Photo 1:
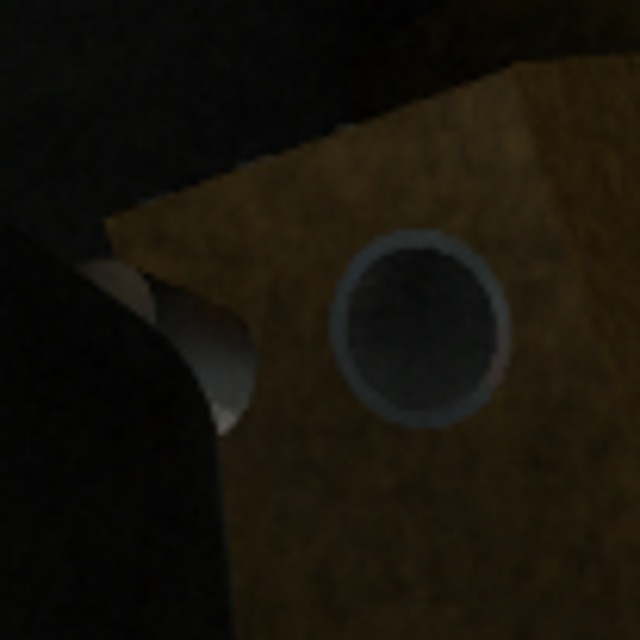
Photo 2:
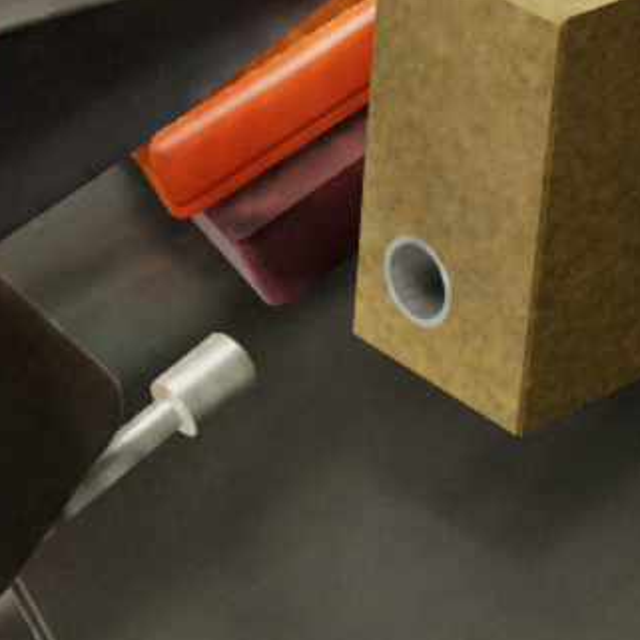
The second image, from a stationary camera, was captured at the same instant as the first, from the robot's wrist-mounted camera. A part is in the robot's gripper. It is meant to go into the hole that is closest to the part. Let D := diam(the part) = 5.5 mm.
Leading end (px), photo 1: [201, 376]
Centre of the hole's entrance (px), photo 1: [420, 329]
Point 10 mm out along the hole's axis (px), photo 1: [319, 353]
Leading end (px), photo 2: [236, 357]
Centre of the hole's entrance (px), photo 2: [417, 281]
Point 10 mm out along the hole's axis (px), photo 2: [334, 316]
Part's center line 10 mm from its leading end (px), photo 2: [148, 429]
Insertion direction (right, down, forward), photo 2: [0.74, -0.28, 0.61]
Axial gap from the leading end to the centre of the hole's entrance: 0.021 m
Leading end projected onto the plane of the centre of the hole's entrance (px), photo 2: [414, 281]
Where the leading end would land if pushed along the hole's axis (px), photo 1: [425, 322]
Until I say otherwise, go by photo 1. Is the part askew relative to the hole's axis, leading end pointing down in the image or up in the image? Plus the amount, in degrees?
20 degrees down
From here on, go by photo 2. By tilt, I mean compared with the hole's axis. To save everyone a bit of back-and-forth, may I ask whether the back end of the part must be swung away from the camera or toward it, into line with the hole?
Toward
